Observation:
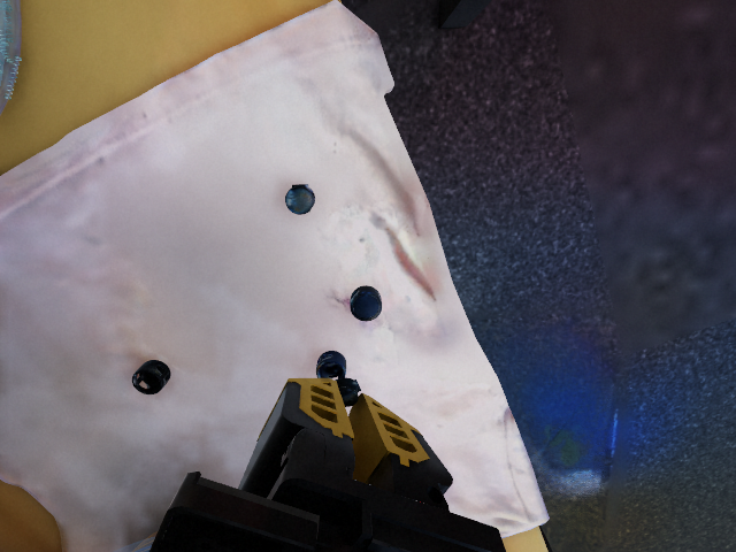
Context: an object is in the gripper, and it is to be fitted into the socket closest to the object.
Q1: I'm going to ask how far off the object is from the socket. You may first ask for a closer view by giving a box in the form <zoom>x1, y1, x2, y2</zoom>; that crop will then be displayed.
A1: <zoom>300, 330, 420, 450</zoom>
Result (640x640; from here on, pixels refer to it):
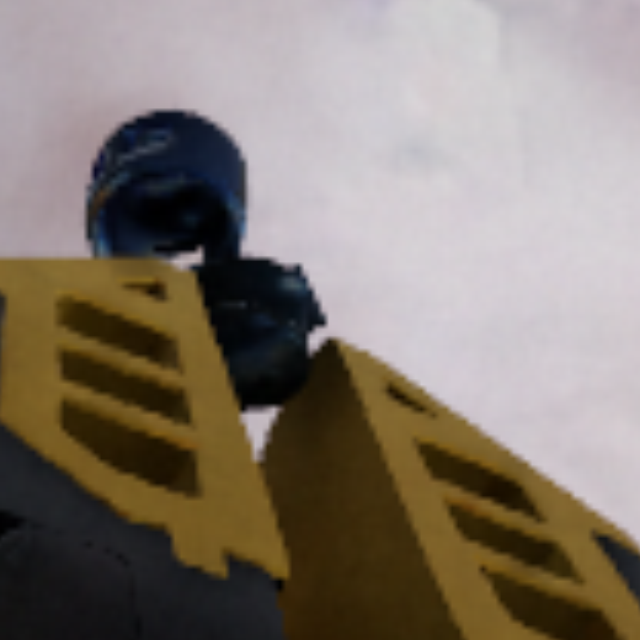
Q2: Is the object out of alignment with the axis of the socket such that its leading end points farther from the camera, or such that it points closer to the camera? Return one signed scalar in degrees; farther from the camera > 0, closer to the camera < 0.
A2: -11
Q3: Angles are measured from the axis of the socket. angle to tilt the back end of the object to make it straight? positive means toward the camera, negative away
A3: +11°
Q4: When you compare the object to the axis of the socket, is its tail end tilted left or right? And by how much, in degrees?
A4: left, 4 deg
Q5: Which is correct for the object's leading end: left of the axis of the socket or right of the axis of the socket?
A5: right
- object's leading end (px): (250, 302)
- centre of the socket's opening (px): (164, 230)
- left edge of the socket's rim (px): (98, 226)
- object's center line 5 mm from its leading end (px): (244, 343)
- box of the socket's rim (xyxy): [98, 174, 230, 286]
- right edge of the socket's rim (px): (231, 235)
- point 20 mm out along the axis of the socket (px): (150, 360)
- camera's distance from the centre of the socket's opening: 20.9 cm
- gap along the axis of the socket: 11.1 mm
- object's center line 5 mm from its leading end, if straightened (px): (248, 336)
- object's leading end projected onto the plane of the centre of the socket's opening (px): (253, 234)
